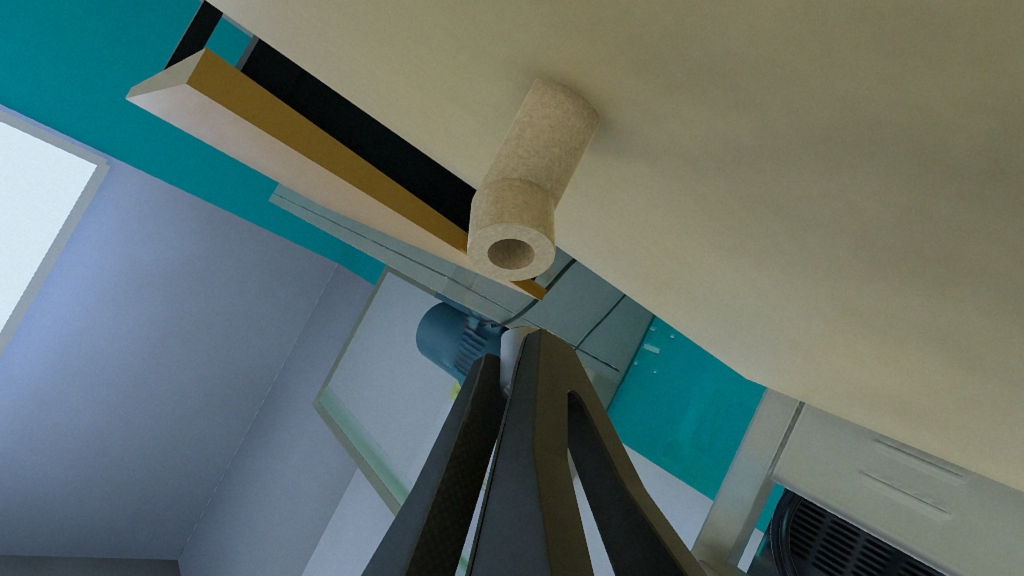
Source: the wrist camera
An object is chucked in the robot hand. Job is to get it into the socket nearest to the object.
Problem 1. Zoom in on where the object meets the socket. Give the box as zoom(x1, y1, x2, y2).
zoom(450, 210, 610, 370)
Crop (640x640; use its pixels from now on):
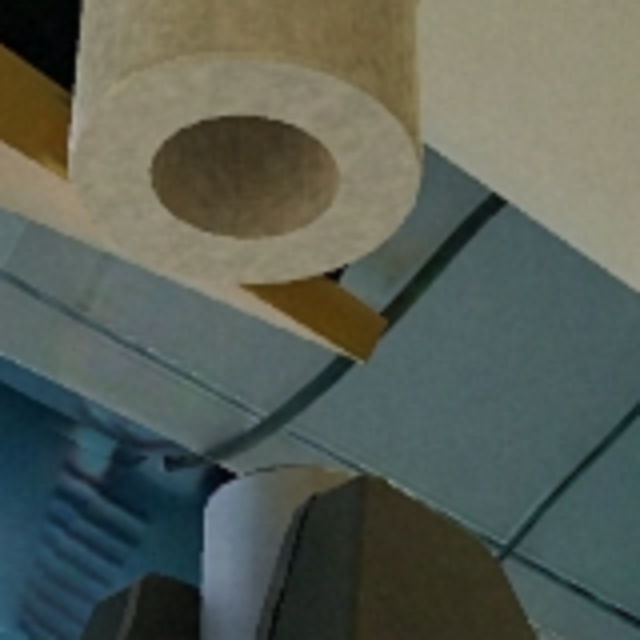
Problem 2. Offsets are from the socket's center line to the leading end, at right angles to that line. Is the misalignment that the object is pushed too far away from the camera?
No
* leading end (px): [302, 507]
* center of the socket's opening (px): [245, 179]
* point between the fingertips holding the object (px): [303, 573]
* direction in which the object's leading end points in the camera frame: [0.01, -0.81, 0.58]
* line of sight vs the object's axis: 60°
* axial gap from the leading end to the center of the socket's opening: 26.9 mm
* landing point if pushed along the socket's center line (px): [305, 167]
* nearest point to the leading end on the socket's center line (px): [235, 517]
